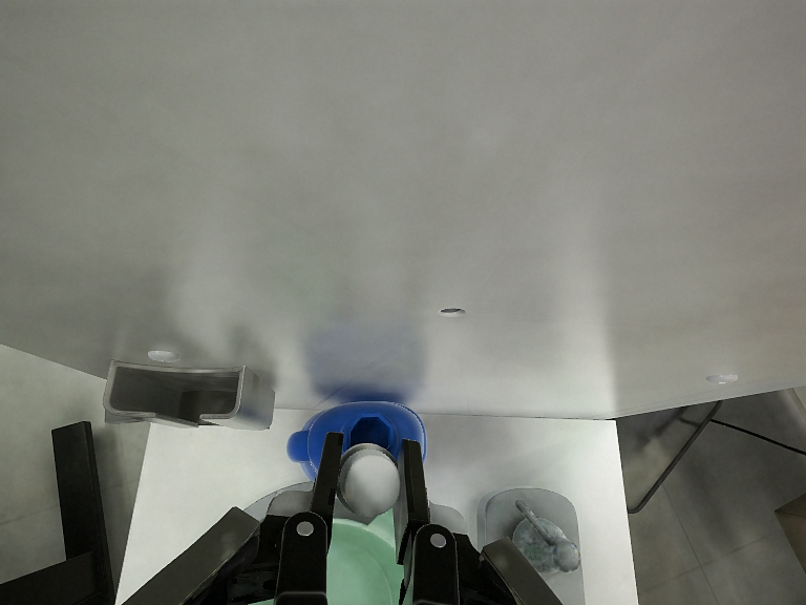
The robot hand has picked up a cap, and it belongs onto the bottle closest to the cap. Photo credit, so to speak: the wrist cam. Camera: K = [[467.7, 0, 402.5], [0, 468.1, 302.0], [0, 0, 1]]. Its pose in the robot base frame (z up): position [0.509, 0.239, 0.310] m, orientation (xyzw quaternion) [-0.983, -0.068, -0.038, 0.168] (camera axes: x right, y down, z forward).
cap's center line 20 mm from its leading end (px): [370, 482]

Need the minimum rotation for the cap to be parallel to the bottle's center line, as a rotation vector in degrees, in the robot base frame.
[-3, -4, 0]

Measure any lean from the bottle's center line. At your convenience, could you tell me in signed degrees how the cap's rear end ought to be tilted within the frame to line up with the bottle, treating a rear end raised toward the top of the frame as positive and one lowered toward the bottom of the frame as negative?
+3°

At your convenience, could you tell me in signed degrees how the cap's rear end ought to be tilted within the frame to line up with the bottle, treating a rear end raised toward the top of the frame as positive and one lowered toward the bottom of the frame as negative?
+3°
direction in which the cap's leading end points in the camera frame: [-0.16, 0.27, 0.95]

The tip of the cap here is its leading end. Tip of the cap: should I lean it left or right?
Right.

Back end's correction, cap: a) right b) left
b

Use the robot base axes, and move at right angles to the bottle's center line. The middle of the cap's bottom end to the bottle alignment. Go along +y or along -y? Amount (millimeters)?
+y, 14.9 mm
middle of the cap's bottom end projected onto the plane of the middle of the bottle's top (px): [365, 477]

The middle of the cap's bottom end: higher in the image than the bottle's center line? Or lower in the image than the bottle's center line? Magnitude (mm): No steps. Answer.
lower, 14.8 mm

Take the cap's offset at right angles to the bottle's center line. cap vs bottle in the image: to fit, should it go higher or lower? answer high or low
high

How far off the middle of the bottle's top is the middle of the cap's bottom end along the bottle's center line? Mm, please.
Hard to tell from nearly end-on: about 0 to 21 mm. A side view would help.
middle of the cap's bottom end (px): [366, 477]
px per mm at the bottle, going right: 2.5
